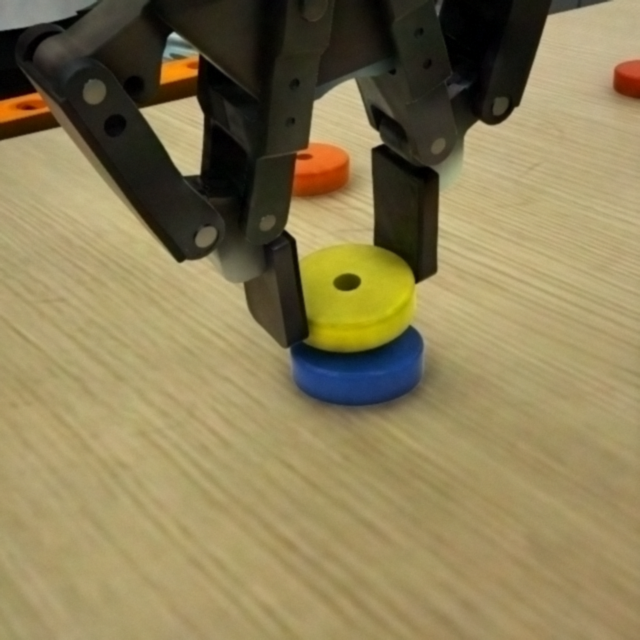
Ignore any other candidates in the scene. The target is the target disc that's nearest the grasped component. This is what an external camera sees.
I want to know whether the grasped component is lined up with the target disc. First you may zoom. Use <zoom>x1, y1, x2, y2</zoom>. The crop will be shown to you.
<zoom>220, 170, 490, 440</zoom>
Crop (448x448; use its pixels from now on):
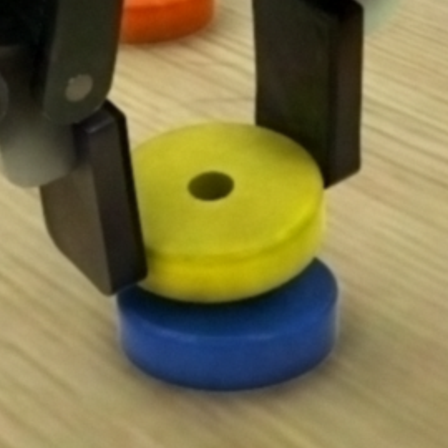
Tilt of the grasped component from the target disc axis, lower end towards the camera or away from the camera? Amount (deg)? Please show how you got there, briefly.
Lower end at (216, 233)
10 mm back along its center line: (212, 187)
If it were straight, that would be at (214, 179)
The difference has a component of 5.8 px towards the camera
At about 2.58 px/mm, that's 5.8 / 2.58 = 2.2 mm
Its top leans asin(2.2 / 10) = 13° that way, so its lower end points away from the camera
Answer: Away, 13°
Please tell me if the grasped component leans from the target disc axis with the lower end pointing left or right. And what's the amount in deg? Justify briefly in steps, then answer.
Lower end at (216, 233)
10 mm back along its center line: (212, 187)
If it were straight, that would be at (214, 179)
The difference has a component of 2.9 px left
At about 6.02 px/mm, that's 2.9 / 6.02 = 0.5 mm
Its top leans asin(0.5 / 10) = 3° that way, so its lower end points right
Answer: Right, 3°
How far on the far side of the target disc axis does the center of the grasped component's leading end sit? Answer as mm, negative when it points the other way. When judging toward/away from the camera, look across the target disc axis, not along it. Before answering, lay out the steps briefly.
Lower end at (216, 233), target disc at (226, 284)
Gap along the axis ≈ 6.7 mm
Pushed straight on, it lands at (217, 268)
Its miss has a component of 16.0 px away from the camera
Scale that way ≈ 2.79 px/mm
Offset = 16.0 / 2.79 = 5.7 mm
Answer: +5.7
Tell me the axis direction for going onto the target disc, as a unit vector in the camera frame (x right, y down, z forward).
[0.04, 0.89, 0.46]
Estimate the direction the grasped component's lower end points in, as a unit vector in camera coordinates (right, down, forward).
[0.09, 0.76, 0.64]
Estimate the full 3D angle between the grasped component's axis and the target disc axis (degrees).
13°
